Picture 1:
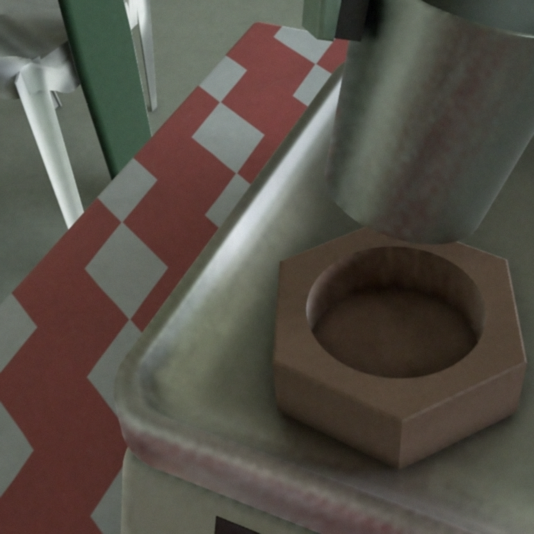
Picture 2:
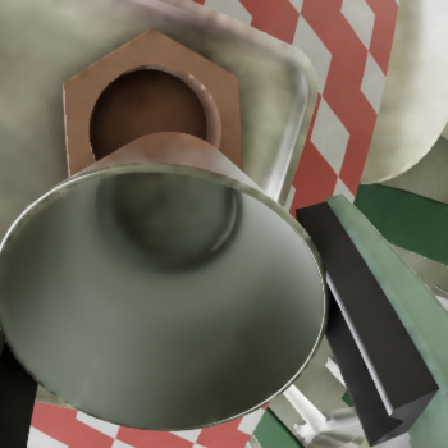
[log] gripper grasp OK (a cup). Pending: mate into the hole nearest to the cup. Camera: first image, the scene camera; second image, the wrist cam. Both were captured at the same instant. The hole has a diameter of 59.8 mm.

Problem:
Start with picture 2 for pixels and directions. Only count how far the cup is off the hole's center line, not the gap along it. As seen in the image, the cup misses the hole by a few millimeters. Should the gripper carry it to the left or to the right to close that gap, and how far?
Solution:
To the right, 1.2 mm
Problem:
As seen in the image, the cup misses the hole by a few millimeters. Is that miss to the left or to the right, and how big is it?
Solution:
To the left, 1.2 mm
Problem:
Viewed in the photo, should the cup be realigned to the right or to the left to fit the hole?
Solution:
Right
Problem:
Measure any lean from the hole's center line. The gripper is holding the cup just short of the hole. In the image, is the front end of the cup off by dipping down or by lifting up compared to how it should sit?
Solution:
up
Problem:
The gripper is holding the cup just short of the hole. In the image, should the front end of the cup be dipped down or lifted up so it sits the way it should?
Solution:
down
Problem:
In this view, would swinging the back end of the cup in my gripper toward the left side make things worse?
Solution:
Yes
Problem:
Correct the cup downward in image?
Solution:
No
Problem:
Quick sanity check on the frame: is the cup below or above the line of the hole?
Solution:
Below
